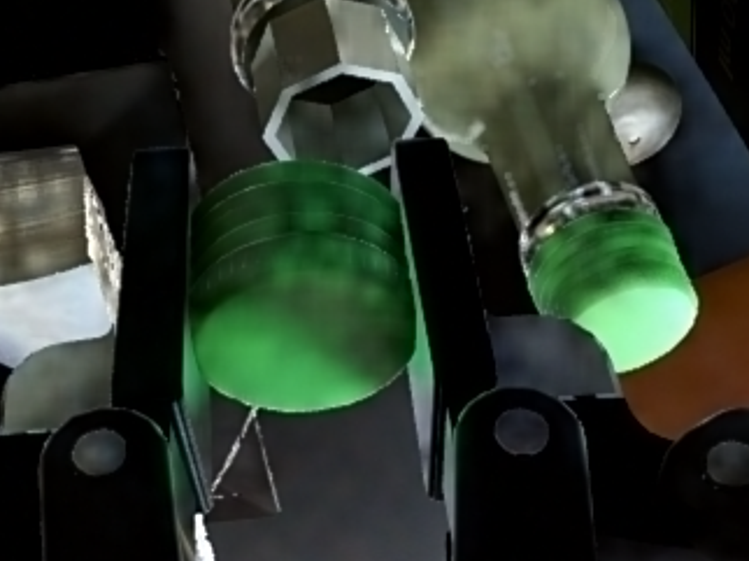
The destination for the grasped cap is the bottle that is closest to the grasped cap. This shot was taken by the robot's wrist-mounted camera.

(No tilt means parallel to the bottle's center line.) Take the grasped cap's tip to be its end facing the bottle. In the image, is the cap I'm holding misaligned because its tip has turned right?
Yes

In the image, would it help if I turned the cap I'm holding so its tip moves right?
No

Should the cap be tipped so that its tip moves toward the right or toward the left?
Its tip should move toward the left.

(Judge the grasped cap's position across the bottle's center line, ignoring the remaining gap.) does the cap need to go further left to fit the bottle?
no

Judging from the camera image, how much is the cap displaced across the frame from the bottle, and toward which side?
8.3 mm toward the left

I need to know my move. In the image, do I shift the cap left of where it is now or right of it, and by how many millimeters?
Right of it, 8.3 mm

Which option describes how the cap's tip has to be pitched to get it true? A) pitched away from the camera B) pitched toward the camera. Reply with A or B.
B

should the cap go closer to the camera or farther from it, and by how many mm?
farther from the camera, 1.3 mm

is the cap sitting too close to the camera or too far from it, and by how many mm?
too close to the camera, 1.3 mm
